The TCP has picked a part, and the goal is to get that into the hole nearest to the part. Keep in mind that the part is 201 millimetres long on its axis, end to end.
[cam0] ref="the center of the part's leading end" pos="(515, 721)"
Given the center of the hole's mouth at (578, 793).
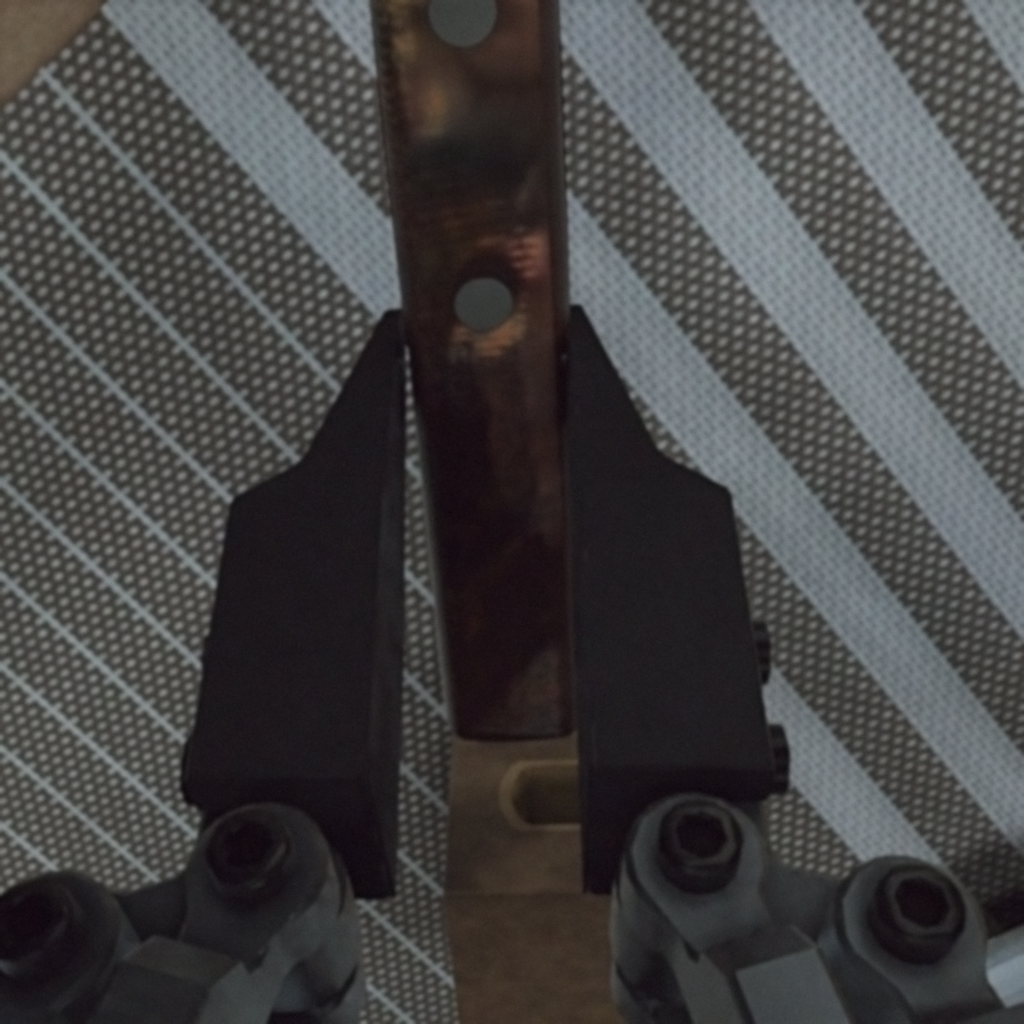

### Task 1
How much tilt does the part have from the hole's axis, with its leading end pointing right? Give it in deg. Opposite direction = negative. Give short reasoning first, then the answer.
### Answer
Leading end at (515, 721)
50 mm back along its center line: (494, 397)
If it were straight, that would be at (497, 395)
The difference has a component of 3.2 px left
At about 9.38 px/mm, that's 3.2 / 9.38 = 0.3 mm
Its tail end leans asin(0.3 / 50) = 0° that way
So: 0
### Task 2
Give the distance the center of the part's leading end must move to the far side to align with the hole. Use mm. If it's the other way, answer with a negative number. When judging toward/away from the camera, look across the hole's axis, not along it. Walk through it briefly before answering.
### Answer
Leading end at (515, 721), hole at (578, 793)
Gap along the axis ≈ 16.8 mm
Pushed straight in, it lands at (520, 805)
Its miss has a component of 10.6 px to the near side
Scale that way ≈ 5.64 px/mm
Offset = 10.6 / 5.64 = 1.9 mm
So: 1.9
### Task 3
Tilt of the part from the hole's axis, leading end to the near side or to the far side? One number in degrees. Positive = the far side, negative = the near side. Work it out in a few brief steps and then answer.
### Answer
If it were straight, the part would be seen about 43° from end-on
It's seen about 43° from end-on
Its tail end leans 43 - 43 = 0°
So: 0
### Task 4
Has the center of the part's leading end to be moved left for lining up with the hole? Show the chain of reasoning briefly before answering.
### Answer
Leading end at (515, 721), hole at (578, 793)
Gap along the axis ≈ 16.8 mm
Pushed straight in, it lands at (520, 805)
Its miss has a component of 58.2 px left
Scale that way ≈ 7.13 px/mm
Offset = 58.2 / 7.13 = 8.2 mm
So: No
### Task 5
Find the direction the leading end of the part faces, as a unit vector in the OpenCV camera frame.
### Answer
[0.05, 0.80, 0.60]
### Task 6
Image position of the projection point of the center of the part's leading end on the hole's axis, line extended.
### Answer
(577, 709)
